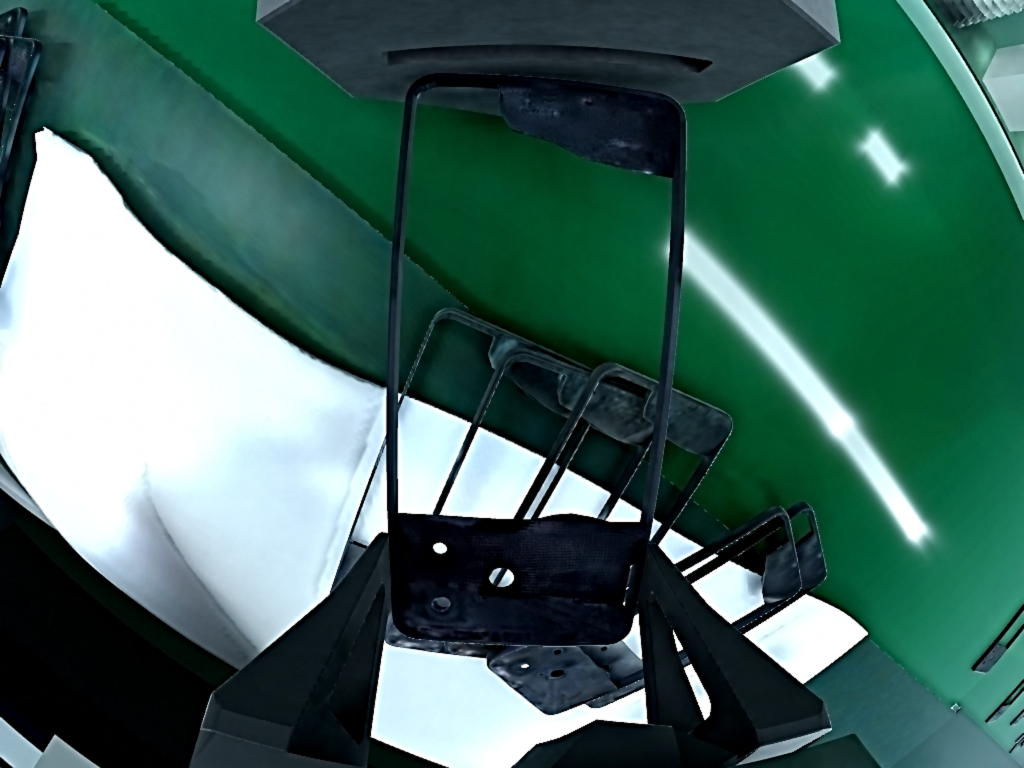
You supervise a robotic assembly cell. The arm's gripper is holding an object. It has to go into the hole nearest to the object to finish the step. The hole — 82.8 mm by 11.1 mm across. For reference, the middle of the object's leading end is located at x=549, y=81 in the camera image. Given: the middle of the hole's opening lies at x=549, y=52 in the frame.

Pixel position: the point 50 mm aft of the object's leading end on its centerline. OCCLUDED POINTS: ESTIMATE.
x=539, y=253

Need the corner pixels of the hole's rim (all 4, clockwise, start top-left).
x=377, y=52, x=715, y=61, x=699, y=72, x=387, y=65

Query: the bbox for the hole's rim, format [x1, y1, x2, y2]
[377, 52, 715, 72]

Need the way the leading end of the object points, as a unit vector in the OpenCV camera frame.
[0.06, -0.98, -0.17]

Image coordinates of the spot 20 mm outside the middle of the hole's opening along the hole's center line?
x=551, y=126

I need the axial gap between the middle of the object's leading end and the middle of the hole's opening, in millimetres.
3.1 mm

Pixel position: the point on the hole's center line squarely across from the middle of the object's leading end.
x=550, y=63

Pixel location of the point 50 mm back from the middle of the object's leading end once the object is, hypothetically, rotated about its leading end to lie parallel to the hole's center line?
x=551, y=254

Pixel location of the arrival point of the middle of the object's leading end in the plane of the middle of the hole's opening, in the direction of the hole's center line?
x=549, y=71

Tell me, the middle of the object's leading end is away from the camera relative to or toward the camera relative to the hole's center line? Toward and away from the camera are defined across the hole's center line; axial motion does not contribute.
away

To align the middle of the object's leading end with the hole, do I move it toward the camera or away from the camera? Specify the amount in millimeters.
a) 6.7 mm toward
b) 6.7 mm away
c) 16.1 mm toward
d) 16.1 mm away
c

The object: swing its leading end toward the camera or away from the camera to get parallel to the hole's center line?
toward

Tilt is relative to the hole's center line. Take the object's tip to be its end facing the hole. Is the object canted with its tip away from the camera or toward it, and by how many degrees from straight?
Tip away from the camera, 9°

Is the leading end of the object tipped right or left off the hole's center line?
right

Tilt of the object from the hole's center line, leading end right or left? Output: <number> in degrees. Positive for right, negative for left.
4

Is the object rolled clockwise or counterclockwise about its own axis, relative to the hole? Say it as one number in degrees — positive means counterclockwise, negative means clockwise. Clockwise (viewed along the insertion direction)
0
